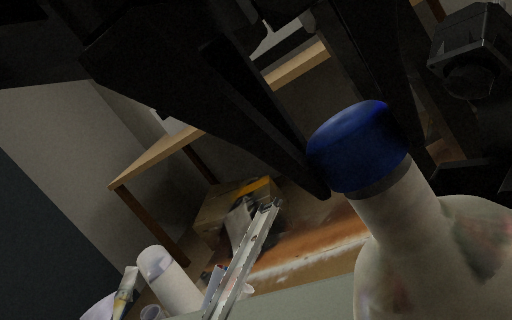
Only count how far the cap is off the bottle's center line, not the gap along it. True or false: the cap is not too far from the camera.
True
